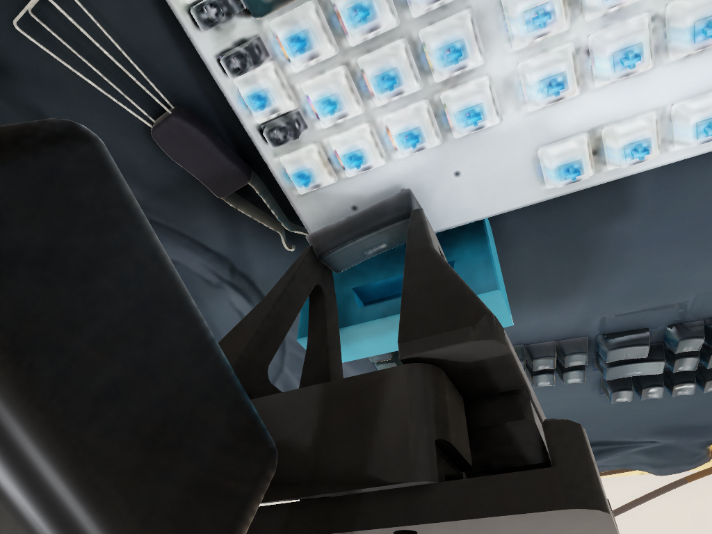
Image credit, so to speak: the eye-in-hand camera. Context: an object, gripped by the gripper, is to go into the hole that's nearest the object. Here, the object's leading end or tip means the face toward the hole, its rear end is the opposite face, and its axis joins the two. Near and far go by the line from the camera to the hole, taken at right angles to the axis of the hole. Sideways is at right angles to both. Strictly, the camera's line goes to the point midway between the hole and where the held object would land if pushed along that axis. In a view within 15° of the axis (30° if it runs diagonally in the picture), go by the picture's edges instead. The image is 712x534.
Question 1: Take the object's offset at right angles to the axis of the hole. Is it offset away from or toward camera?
Away

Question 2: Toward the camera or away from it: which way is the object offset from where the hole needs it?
Away

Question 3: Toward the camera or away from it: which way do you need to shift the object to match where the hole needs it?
Toward

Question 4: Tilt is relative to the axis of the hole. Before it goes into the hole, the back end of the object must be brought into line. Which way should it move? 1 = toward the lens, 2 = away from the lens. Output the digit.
2

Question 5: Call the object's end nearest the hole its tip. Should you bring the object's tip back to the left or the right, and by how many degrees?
The left, 5°

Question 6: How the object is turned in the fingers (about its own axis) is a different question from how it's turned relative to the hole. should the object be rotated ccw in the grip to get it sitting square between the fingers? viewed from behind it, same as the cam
no

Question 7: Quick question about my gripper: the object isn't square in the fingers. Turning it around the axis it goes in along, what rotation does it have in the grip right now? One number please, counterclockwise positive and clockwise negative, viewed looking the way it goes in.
7°

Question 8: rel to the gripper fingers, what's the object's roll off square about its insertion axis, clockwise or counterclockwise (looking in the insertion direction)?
counterclockwise

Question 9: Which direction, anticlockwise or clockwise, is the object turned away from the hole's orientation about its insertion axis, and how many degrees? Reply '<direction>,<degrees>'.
anticlockwise,7
